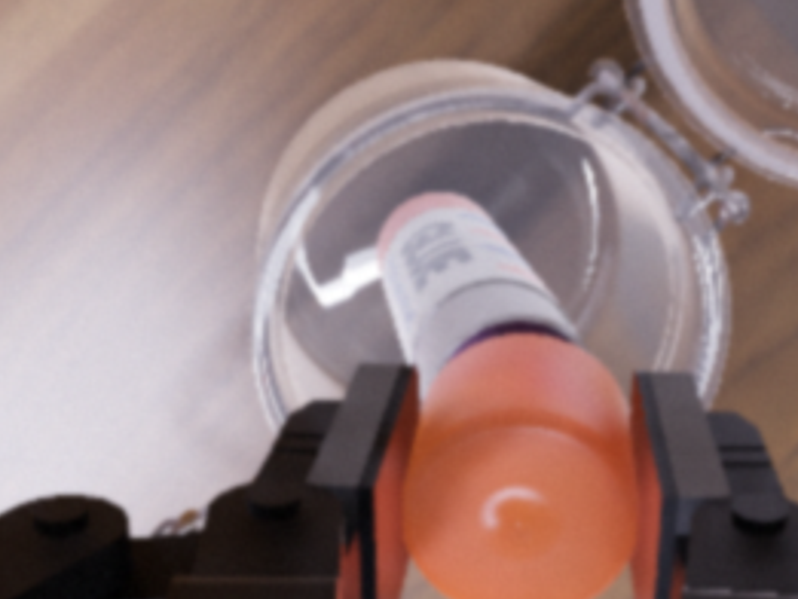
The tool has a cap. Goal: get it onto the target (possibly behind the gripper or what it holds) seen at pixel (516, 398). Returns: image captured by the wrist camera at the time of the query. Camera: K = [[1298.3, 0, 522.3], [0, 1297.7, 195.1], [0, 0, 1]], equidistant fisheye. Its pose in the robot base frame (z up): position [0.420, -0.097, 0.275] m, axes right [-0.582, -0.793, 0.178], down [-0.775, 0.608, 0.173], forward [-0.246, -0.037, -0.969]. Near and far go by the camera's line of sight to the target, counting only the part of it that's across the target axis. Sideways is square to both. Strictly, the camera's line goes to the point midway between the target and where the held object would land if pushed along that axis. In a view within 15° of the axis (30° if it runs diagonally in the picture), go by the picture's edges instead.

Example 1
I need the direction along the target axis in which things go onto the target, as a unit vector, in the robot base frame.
[0.00, 0.00, -1.00]
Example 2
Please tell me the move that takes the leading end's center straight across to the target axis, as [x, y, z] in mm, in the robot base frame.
[-3.2, -0.6, 0.0]
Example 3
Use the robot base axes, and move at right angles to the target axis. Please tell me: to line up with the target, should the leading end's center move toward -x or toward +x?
-x
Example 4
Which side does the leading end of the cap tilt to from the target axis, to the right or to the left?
right
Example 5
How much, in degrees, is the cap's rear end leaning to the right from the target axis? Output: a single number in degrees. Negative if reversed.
-12.0
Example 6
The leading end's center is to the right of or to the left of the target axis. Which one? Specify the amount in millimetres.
1.1 mm left
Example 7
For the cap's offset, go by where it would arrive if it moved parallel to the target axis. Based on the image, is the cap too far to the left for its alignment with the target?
Yes
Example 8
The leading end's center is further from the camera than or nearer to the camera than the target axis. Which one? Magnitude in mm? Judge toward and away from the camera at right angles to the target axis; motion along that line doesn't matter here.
3.0 mm nearer
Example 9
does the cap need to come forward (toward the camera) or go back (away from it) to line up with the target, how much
back, 3.0 mm
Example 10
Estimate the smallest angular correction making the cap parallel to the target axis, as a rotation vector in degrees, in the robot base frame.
[11, -4, 0]
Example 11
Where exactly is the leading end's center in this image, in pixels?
x=524, y=432
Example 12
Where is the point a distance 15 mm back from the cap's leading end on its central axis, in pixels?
x=522, y=484
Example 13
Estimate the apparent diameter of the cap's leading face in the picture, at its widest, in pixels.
212
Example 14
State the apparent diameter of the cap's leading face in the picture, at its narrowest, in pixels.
192
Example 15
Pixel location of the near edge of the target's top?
x=477, y=324
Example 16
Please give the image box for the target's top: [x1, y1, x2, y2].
[429, 314, 601, 478]
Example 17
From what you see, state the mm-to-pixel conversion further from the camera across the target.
6.5
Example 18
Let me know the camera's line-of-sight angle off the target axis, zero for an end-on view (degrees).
21.5
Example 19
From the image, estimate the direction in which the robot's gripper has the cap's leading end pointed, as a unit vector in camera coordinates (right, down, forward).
[0.02, -0.23, 0.97]
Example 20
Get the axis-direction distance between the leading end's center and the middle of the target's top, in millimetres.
19.7
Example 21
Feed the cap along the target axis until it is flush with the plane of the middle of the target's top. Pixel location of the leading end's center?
x=499, y=384
